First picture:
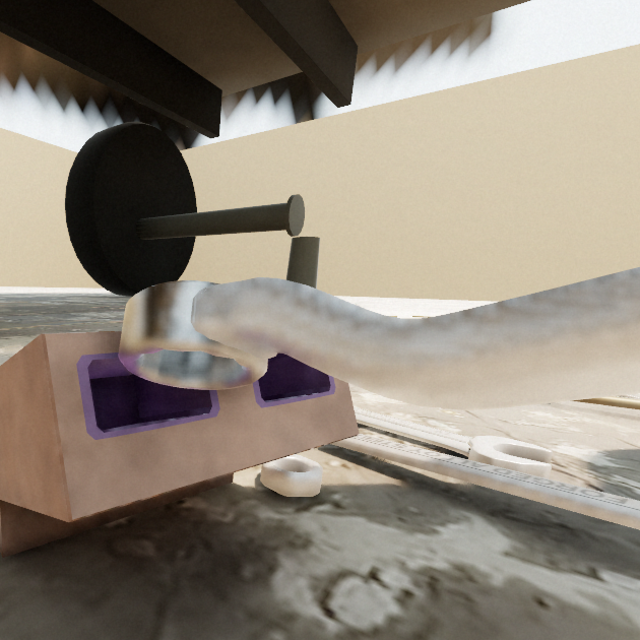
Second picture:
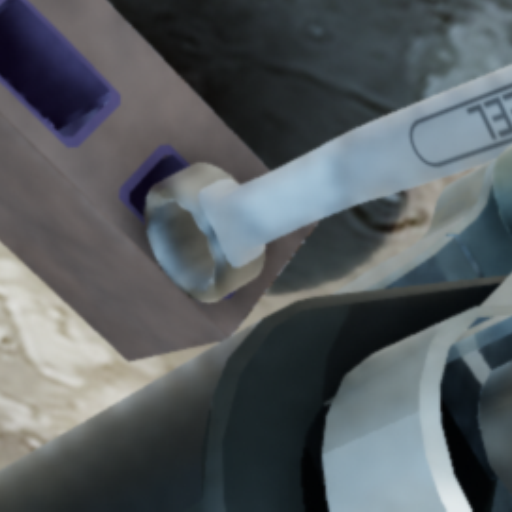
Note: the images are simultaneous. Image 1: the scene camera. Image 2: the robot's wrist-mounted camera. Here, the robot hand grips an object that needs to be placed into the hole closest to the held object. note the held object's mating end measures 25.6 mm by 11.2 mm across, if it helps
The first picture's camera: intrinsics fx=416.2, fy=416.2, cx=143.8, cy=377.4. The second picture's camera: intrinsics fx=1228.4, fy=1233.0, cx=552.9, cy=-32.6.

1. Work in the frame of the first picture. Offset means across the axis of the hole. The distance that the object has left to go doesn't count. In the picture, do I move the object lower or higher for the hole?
Move it lower in the picture.
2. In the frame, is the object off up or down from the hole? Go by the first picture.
up
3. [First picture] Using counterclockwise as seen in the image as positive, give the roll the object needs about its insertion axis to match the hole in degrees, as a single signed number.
19.9
